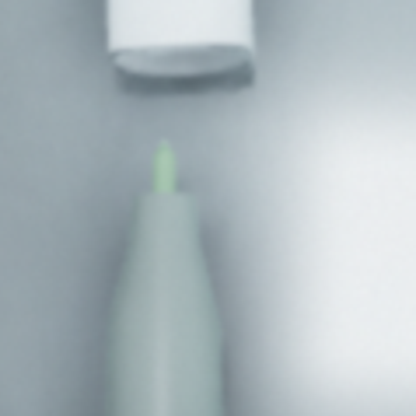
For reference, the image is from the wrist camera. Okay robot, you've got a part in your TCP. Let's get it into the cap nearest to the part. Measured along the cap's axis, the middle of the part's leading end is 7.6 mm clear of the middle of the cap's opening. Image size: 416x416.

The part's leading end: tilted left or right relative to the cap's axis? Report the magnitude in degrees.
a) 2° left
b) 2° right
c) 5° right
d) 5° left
b
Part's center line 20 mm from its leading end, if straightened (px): (170, 335)

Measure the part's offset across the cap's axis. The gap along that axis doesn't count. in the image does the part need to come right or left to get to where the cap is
right

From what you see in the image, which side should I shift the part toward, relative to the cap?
The right
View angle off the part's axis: 80°
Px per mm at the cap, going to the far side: 2.2
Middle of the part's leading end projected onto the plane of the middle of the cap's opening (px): (161, 62)
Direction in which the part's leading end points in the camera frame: [0.00, -1.00, -0.05]
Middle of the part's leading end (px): (164, 138)
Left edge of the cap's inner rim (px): (120, 64)

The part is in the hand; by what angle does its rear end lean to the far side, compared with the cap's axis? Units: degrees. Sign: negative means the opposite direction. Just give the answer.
0
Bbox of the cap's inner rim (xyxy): [121, 48, 243, 76]
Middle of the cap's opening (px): (182, 62)
